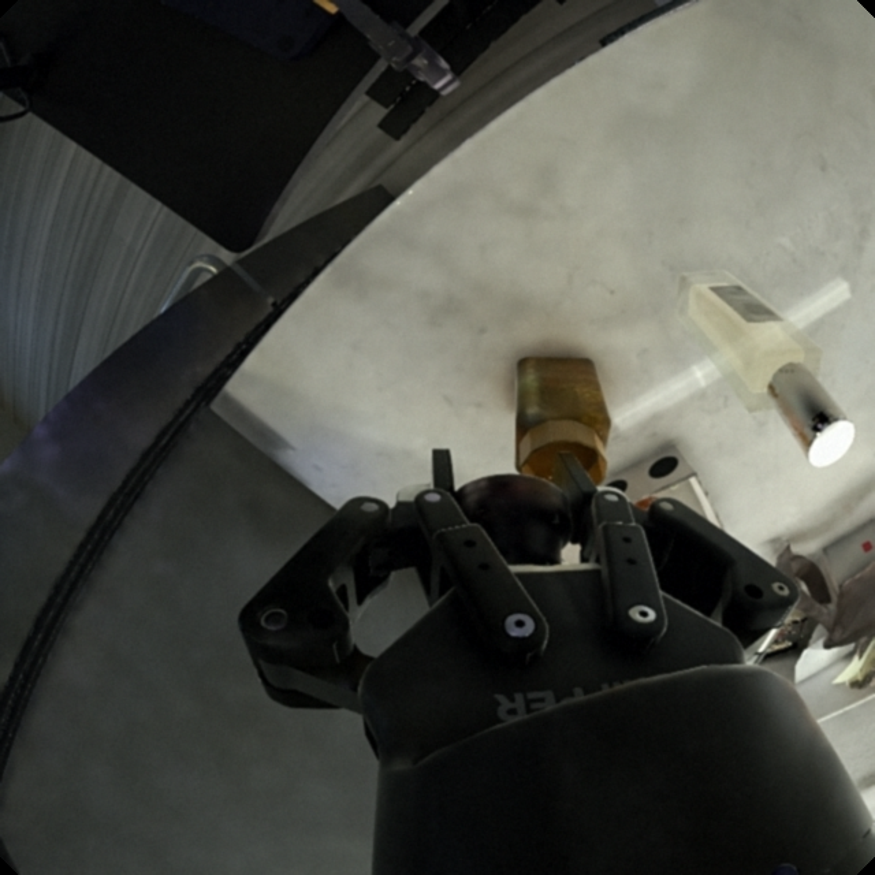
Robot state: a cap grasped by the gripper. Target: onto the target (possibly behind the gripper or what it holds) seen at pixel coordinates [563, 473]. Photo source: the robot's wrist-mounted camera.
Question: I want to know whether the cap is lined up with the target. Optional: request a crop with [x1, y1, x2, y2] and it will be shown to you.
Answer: [340, 390, 630, 680]
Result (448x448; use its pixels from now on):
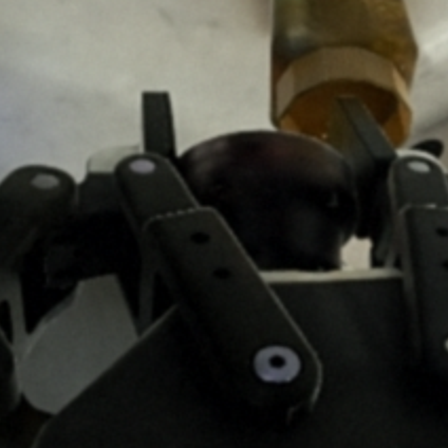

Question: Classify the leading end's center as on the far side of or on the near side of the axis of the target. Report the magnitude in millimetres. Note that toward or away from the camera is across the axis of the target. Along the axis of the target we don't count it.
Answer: near side, 10 mm

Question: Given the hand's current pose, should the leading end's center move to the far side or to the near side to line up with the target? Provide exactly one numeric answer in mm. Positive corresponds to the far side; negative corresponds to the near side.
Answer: 10

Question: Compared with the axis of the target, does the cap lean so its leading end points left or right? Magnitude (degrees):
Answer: left, 2.9°

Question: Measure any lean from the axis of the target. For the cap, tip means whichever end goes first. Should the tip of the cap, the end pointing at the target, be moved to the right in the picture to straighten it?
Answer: Yes

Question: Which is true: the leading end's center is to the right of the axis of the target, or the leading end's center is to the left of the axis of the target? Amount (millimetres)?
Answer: left, 24 mm

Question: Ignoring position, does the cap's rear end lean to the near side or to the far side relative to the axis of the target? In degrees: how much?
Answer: far side, 3.9°

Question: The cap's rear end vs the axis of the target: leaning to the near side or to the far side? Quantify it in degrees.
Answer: far side, 3.9°

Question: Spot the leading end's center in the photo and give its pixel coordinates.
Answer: (257, 182)

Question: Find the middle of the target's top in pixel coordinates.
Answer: (345, 129)

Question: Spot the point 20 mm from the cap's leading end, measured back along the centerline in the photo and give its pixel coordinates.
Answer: (260, 254)

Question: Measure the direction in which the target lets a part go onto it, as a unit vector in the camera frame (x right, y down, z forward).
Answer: [0.13, -0.65, 0.75]

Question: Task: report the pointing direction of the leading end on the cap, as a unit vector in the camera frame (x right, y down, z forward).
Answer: [0.07, -0.69, 0.72]

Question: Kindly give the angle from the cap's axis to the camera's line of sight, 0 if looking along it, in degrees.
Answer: 53.6°

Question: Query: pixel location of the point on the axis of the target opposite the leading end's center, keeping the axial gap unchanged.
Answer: (353, 202)

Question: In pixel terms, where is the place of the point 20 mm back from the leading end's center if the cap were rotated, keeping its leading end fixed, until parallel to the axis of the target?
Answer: (255, 251)

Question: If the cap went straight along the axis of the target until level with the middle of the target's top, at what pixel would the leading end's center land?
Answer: (258, 108)
